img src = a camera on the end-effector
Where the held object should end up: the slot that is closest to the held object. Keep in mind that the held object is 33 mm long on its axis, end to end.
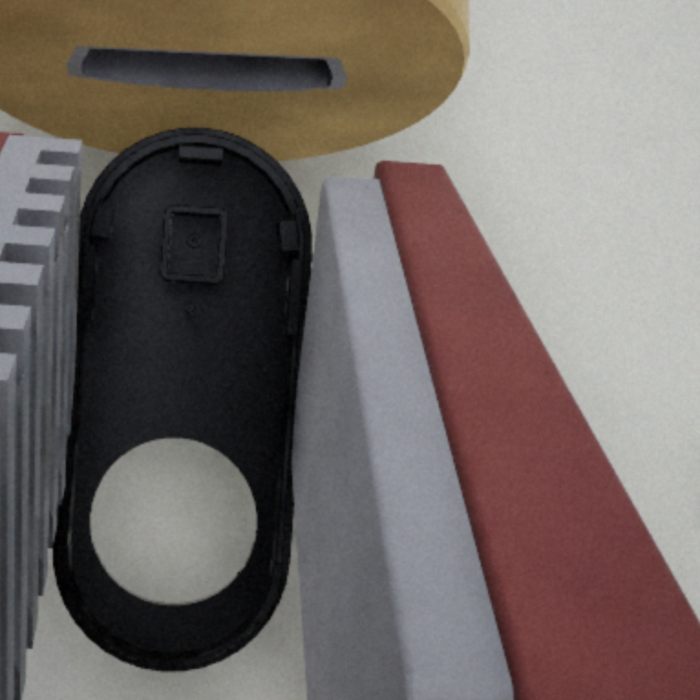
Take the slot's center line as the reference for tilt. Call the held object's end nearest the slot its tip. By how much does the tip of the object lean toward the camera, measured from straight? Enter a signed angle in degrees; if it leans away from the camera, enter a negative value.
13°

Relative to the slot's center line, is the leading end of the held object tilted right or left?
Right

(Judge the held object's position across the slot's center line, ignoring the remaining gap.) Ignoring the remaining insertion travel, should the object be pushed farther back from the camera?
Yes.

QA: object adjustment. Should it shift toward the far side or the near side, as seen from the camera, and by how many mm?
Far side, 1.6 mm

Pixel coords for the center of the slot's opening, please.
(206, 71)

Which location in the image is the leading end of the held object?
(203, 127)

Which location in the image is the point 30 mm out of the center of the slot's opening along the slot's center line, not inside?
(185, 559)

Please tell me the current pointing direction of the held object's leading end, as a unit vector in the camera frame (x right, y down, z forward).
[0.08, -1.00, 0.02]

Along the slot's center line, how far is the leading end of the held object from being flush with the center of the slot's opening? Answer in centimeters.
0.44 cm

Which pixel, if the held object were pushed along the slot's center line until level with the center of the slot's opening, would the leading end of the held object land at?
(206, 60)

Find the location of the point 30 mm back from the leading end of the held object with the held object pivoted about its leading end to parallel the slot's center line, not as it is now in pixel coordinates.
(180, 639)
